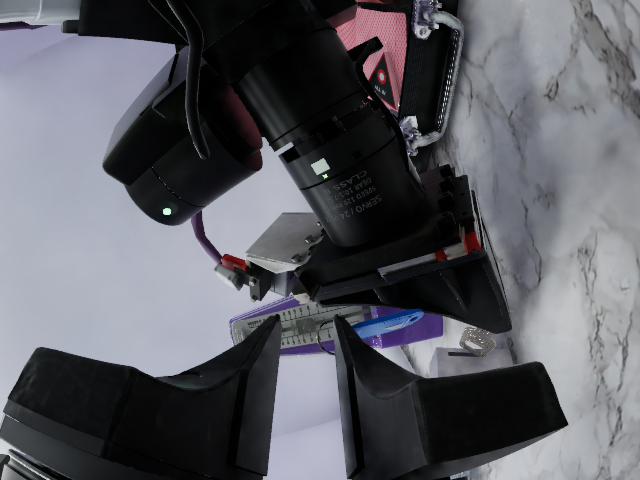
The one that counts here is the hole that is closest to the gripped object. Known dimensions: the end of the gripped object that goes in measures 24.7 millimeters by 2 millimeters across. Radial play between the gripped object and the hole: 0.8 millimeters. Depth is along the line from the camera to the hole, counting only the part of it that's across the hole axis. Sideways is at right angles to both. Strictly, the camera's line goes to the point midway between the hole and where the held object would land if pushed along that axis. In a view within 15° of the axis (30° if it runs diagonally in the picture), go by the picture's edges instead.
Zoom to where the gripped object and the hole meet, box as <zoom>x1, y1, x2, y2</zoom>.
<zoom>420, 290, 520, 390</zoom>
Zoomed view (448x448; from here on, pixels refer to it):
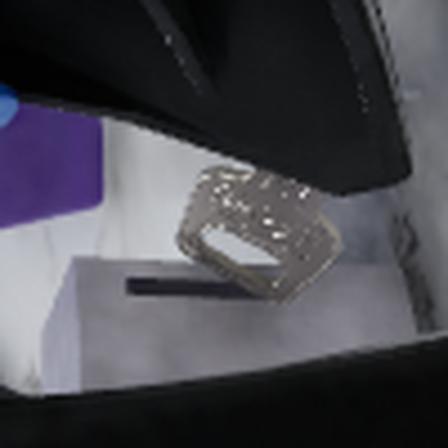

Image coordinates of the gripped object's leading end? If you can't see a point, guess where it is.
(228, 275)

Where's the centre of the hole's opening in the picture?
(202, 288)

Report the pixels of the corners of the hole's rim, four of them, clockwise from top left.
(125, 276), (275, 282), (278, 300), (127, 294)

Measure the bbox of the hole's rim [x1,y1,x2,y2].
[125, 276, 278, 300]

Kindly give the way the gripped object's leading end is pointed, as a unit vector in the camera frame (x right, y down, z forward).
[-0.05, 0.81, 0.59]

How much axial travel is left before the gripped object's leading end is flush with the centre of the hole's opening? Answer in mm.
3 mm

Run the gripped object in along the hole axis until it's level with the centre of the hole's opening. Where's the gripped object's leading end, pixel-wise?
(223, 284)

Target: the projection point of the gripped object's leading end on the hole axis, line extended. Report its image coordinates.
(207, 279)

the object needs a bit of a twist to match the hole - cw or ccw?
ccw

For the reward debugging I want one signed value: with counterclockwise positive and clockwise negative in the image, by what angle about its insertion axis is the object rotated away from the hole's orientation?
-29.0°

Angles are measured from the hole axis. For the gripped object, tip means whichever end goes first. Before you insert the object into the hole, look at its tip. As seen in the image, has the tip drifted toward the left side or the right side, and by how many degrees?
The left side, 5.1 degrees

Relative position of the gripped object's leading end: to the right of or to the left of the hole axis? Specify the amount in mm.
right, 3 mm

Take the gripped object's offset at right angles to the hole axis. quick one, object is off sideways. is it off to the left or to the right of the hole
to the right

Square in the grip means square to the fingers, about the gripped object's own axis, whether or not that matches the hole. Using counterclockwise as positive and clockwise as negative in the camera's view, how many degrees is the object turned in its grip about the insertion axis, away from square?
-20.1°

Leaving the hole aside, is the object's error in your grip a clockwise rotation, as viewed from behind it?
Yes

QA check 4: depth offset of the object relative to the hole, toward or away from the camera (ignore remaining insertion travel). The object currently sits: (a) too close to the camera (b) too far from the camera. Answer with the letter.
b

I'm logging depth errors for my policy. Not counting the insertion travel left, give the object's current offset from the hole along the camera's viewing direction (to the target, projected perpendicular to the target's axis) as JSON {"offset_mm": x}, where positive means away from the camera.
{"offset_mm": 3}
